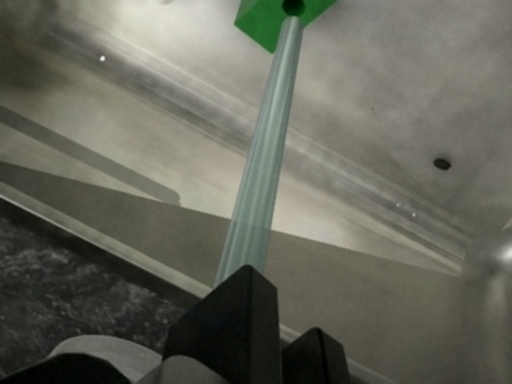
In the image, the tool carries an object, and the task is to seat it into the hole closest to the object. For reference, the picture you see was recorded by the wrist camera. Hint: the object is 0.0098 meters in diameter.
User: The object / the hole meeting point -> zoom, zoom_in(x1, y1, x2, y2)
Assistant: zoom_in(230, 0, 360, 130)
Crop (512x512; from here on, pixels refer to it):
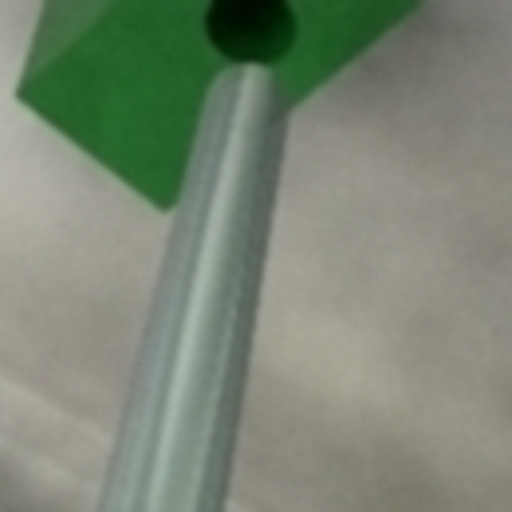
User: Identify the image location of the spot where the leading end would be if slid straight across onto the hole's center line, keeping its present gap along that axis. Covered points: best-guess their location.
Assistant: [228, 125]
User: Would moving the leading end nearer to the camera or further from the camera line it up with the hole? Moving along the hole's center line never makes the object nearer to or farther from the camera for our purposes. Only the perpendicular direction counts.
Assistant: further
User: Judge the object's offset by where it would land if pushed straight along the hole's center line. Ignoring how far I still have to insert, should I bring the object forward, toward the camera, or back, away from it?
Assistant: I should bring it back.
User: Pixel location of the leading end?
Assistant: [247, 106]
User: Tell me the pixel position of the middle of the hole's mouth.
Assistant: [251, 26]
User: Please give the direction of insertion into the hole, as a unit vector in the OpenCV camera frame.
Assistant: [0.18, -0.79, 0.58]
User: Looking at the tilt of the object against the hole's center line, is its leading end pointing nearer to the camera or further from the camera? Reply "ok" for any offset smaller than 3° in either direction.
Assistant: further
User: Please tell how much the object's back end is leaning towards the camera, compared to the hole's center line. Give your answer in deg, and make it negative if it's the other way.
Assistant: 21
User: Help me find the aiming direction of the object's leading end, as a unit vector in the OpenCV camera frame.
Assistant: [0.12, -0.54, 0.83]
